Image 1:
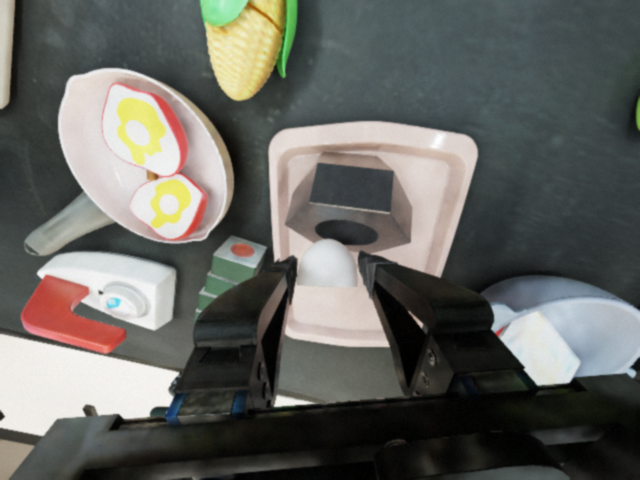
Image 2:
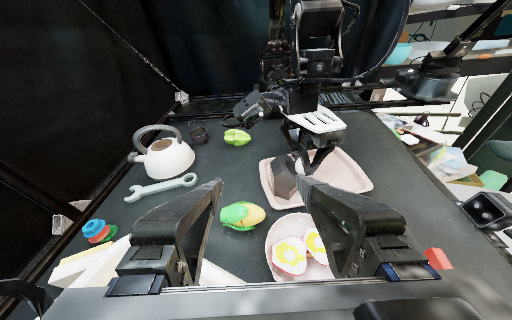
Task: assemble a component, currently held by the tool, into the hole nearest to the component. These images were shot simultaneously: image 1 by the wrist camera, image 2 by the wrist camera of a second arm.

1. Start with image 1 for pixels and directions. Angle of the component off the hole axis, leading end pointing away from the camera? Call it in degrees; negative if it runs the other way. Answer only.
-9.5

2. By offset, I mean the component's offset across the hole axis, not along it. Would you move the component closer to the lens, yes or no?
Yes

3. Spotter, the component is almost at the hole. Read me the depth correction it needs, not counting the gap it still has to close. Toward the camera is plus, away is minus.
+3.4 mm

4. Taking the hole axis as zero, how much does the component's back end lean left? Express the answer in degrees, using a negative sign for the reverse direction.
-7.9

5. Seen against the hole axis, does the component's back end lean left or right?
Right

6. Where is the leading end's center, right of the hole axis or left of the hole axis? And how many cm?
1.05 cm left

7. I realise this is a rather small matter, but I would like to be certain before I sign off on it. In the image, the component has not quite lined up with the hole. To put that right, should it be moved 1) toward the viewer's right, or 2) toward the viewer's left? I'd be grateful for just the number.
1
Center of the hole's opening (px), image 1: (345, 234)
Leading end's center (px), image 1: (328, 239)
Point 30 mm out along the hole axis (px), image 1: (338, 280)
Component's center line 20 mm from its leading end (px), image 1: (327, 269)
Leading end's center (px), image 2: (296, 171)
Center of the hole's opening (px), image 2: (292, 168)
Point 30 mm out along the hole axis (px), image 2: (304, 159)
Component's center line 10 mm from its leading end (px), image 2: (300, 168)
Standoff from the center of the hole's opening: 0.41 cm
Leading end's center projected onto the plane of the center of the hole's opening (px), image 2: (295, 173)
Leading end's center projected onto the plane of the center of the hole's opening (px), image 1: (329, 233)
